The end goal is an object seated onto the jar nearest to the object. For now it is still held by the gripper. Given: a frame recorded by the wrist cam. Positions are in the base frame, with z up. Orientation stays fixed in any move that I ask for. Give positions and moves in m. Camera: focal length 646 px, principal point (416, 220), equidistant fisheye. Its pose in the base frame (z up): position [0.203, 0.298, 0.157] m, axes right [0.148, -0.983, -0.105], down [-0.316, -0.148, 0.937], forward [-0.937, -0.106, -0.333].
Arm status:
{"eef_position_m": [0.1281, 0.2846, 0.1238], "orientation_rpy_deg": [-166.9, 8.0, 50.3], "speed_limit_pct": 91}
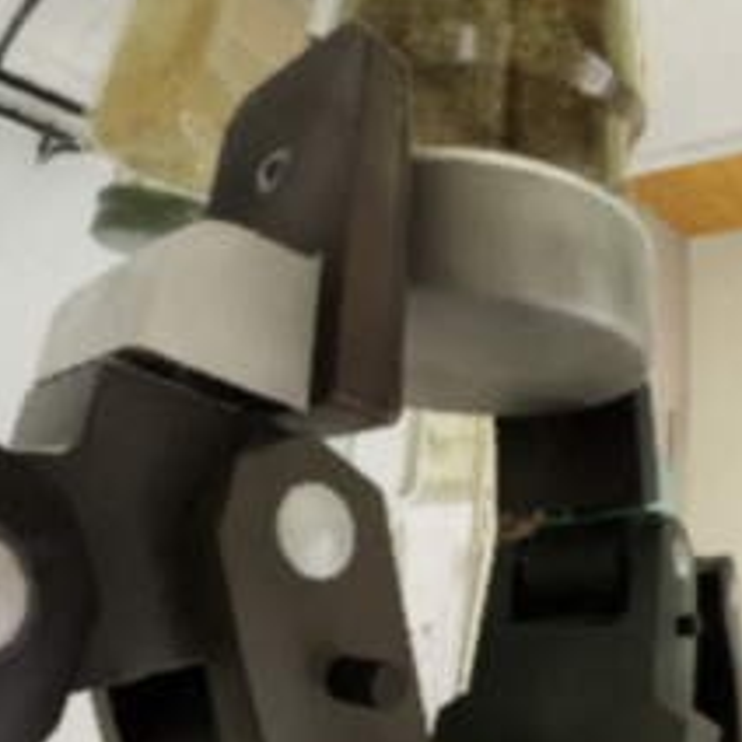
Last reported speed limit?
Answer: 91%

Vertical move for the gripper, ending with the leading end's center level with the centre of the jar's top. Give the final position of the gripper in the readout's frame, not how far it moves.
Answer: [0.1281, 0.2846, 0.1182]
